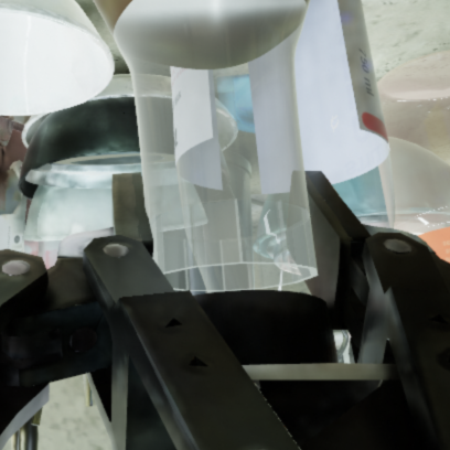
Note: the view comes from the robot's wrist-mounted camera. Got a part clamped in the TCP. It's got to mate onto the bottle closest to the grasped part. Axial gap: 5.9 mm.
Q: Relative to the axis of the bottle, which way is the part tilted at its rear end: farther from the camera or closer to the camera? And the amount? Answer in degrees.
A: closer, 6 deg
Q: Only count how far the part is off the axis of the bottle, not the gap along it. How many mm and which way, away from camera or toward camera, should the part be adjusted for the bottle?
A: 10.8 mm toward the camera.
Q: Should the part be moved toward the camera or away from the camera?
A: toward the camera
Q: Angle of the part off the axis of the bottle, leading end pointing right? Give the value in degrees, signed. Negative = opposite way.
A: -1
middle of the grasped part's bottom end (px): (233, 313)
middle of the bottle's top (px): (231, 278)
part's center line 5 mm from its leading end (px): (235, 337)
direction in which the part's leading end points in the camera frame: [-0.03, -0.88, 0.47]
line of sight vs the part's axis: 78 deg
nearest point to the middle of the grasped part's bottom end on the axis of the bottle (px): (234, 307)
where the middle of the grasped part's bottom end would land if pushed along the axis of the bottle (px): (230, 286)
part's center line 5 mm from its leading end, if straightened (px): (235, 337)
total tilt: 6 deg
